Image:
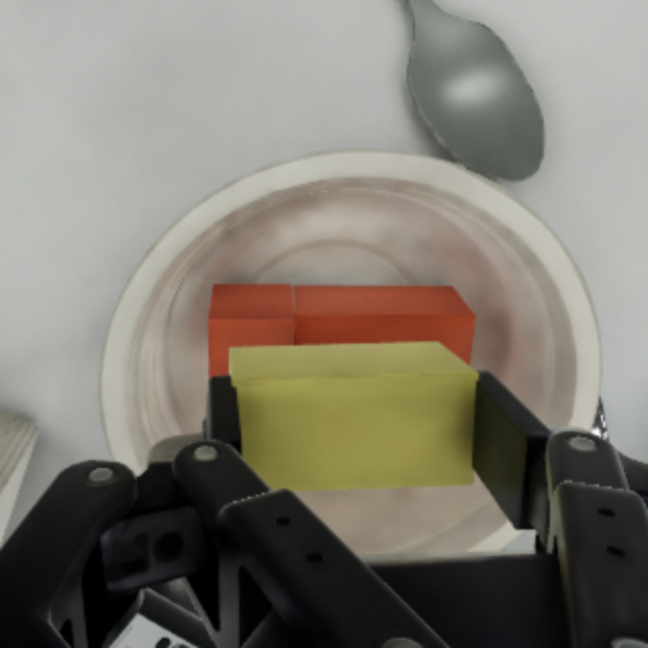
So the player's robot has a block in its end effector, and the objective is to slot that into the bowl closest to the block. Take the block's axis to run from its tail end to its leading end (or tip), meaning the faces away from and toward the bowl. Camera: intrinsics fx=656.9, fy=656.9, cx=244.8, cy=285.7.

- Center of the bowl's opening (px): (350, 402)
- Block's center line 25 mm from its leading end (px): (352, 427)
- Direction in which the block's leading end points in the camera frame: [-0.05, -0.18, 0.98]
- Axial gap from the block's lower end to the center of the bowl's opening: 14 mm
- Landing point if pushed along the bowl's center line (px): (327, 371)
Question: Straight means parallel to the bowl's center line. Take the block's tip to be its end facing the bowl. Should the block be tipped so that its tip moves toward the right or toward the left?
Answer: Its tip should move toward the right.
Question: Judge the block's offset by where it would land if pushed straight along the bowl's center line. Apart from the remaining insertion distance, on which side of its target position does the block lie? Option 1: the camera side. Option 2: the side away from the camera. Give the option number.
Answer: 1
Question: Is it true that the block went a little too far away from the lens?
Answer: No
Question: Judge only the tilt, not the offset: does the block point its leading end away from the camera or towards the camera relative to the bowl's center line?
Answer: Away
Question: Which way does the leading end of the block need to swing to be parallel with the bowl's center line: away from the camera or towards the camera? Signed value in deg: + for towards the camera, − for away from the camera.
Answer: 6
